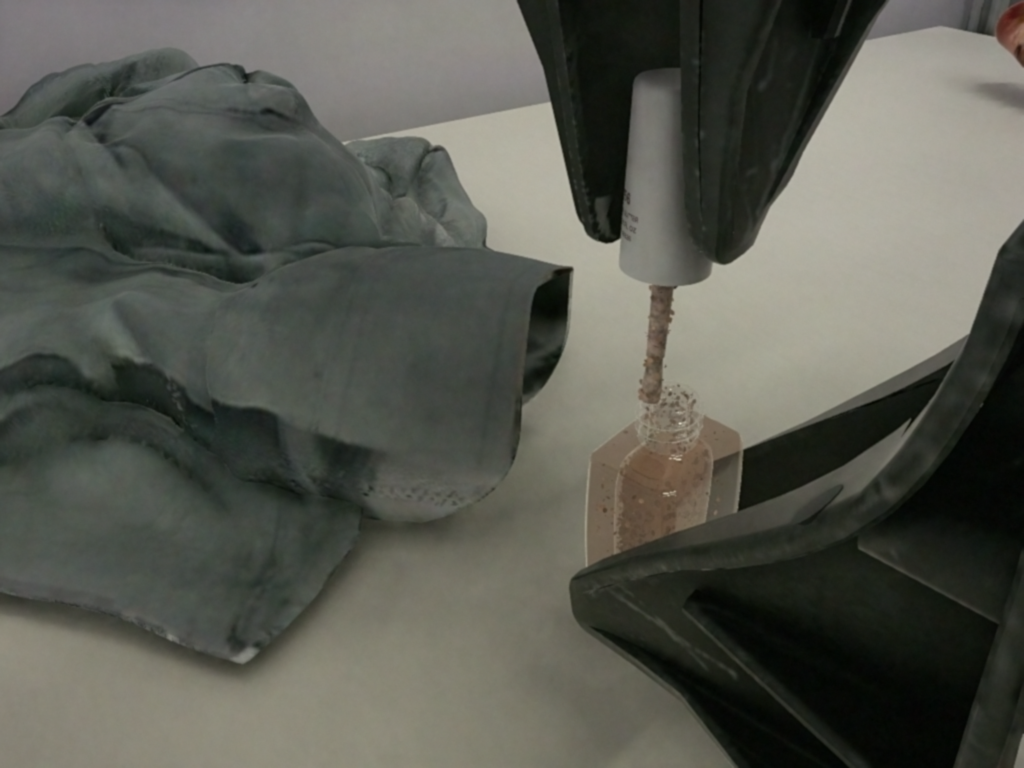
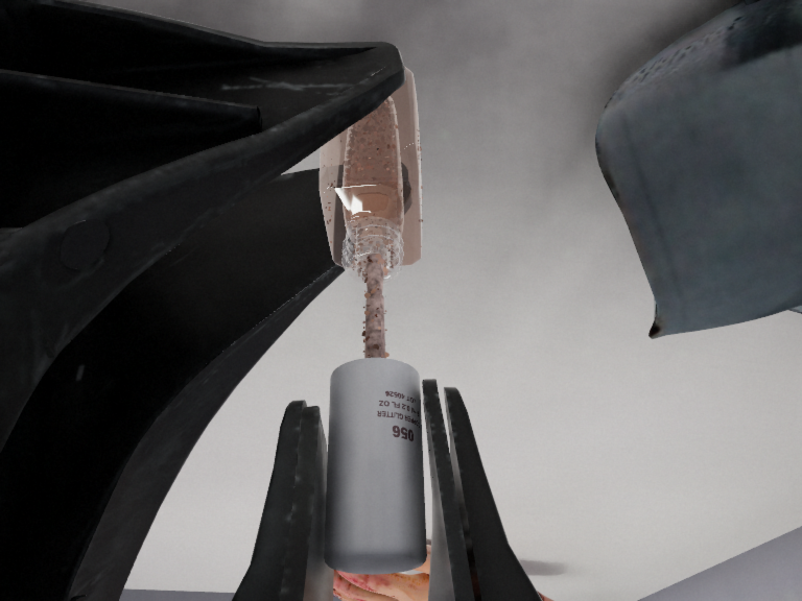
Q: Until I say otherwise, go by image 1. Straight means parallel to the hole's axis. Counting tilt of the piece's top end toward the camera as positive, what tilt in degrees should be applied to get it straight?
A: 2.8°
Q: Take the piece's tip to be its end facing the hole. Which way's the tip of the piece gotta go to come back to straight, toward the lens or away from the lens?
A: Away
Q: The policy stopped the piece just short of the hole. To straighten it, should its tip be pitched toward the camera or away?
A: Its tip should be pitched away from the camera.
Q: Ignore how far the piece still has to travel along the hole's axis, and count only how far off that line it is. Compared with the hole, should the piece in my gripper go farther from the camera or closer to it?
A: It should go farther from the camera.
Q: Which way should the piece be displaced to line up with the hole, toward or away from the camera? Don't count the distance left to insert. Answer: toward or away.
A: away
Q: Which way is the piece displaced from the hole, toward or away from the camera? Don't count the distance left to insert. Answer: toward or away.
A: toward
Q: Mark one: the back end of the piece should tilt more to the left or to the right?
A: left
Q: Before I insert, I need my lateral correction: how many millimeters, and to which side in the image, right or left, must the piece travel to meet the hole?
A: 4 mm, right
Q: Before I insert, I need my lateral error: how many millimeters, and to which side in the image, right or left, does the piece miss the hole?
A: 4 mm, left
